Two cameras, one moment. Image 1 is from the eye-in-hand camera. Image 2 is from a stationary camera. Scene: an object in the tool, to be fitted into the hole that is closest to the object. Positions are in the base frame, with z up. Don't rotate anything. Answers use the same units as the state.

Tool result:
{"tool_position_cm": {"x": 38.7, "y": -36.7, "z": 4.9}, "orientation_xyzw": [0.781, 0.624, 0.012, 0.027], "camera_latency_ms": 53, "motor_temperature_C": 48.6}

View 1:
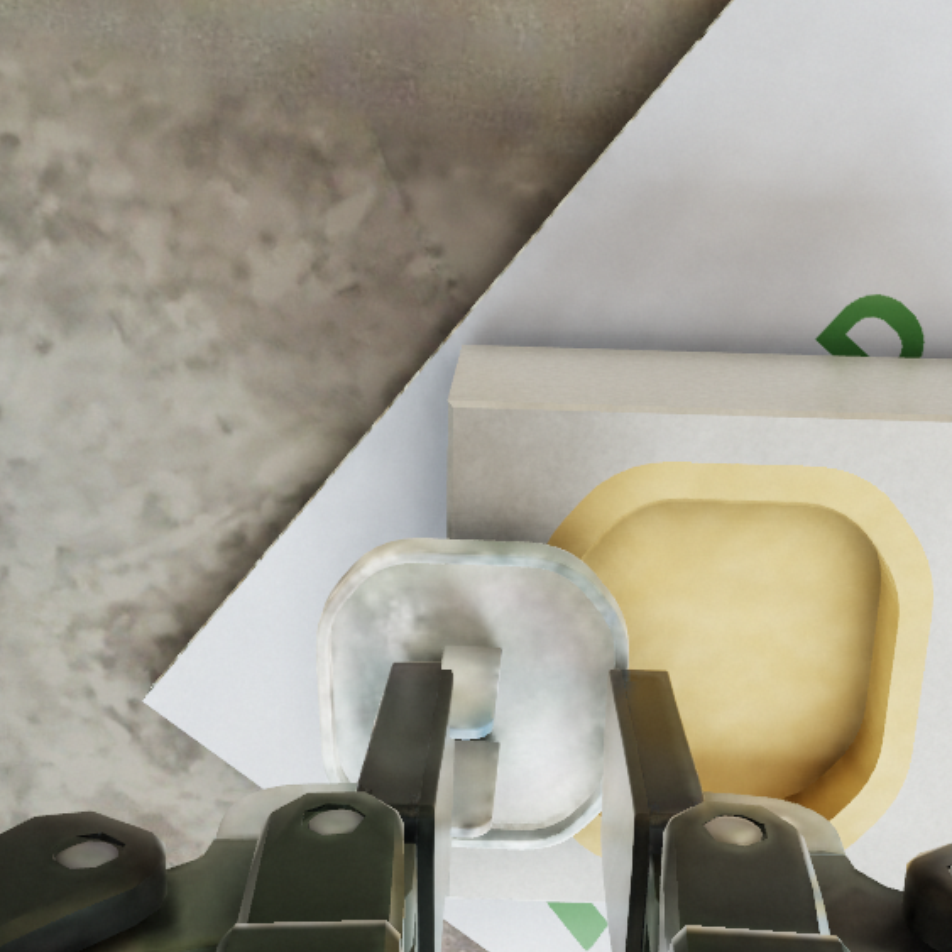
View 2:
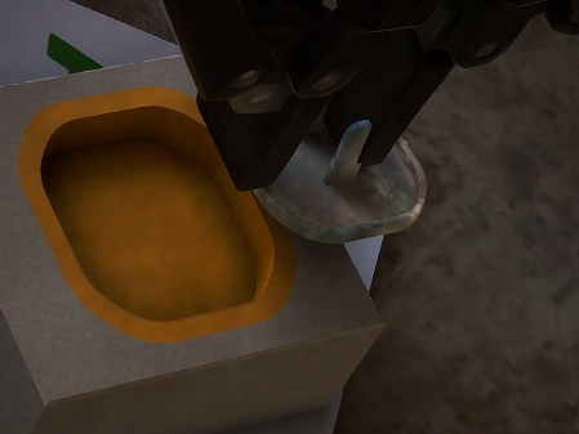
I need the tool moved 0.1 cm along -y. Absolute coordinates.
{"x": 38.7, "y": -36.8, "z": 4.9}
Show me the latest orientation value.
[0.781, 0.624, 0.012, 0.027]
